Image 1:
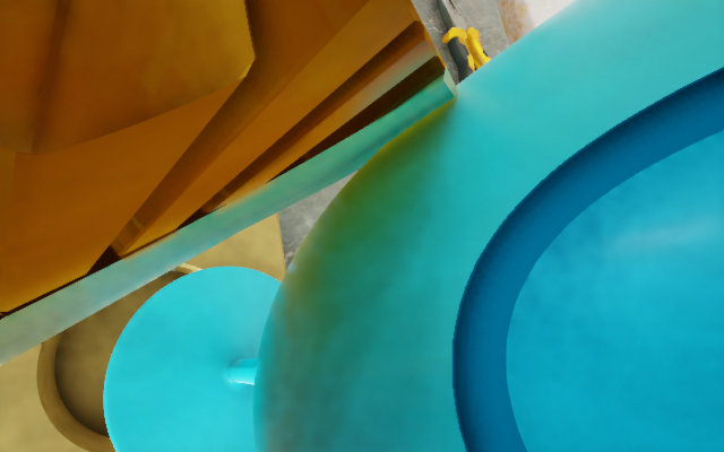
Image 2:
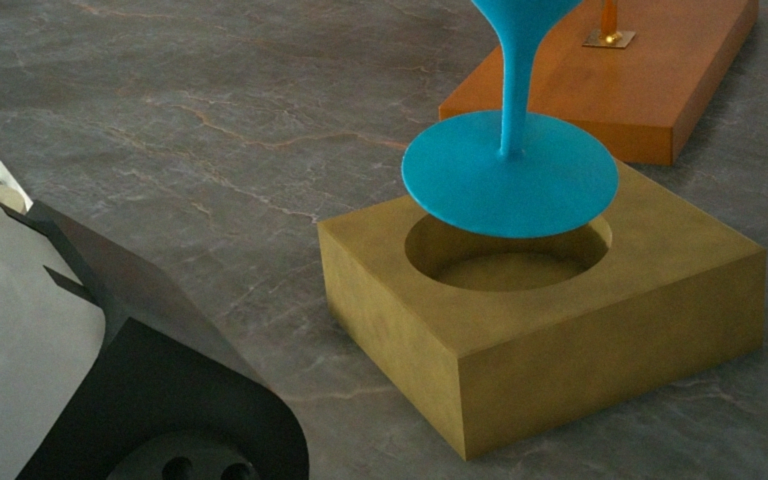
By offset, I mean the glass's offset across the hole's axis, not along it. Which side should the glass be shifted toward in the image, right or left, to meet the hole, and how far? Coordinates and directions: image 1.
Left, 24.0 mm

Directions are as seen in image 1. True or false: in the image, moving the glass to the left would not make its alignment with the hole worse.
True

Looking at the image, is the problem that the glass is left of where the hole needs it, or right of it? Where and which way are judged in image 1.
It's right of it.

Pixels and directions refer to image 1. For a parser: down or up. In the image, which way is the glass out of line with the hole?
down

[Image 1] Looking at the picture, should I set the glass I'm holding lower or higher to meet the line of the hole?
higher

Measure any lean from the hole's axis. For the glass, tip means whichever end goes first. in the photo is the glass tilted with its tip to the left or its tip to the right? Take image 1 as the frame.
left

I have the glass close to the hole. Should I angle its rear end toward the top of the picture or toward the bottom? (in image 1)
Bottom

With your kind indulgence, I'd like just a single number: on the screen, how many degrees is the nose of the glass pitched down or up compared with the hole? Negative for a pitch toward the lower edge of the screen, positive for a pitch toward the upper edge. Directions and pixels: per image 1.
-3°

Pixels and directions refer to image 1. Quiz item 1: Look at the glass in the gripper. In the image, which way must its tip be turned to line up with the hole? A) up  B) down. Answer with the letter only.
A
